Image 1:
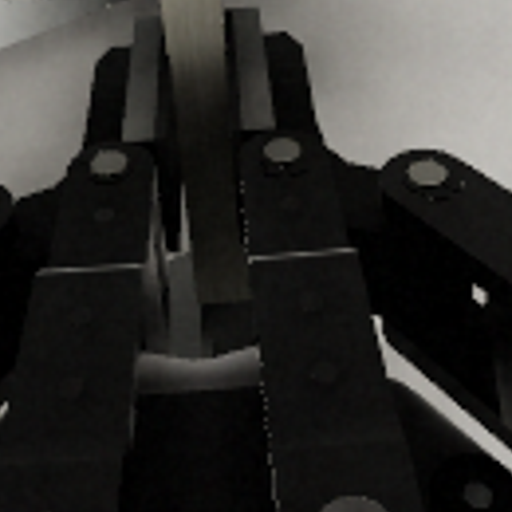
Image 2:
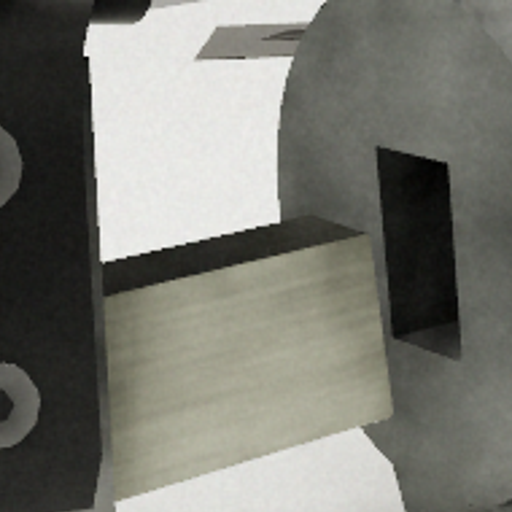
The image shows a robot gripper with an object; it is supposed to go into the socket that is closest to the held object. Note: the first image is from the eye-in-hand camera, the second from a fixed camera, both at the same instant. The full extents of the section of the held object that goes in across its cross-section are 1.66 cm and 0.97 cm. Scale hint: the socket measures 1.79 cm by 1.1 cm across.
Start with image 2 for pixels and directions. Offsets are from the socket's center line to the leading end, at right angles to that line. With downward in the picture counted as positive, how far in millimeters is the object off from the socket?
+3.9 mm

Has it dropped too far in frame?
Yes

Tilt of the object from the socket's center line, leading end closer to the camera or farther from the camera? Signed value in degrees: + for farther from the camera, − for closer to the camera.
-4

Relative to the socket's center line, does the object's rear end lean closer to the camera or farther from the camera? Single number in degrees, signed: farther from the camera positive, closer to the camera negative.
4

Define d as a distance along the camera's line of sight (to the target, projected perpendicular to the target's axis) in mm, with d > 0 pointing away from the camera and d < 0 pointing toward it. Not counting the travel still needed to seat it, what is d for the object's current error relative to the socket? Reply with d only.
1.3
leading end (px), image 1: (224, 275)
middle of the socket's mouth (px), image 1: (230, 322)
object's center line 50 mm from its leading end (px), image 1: (195, 22)
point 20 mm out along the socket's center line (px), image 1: (212, 230)
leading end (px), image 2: (355, 315)
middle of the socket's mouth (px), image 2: (418, 254)
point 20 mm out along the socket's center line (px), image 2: (223, 298)
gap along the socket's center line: 7.3 mm
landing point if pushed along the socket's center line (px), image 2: (421, 298)
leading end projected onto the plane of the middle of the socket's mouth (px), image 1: (230, 307)

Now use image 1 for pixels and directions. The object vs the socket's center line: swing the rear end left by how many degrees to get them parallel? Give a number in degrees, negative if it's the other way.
4
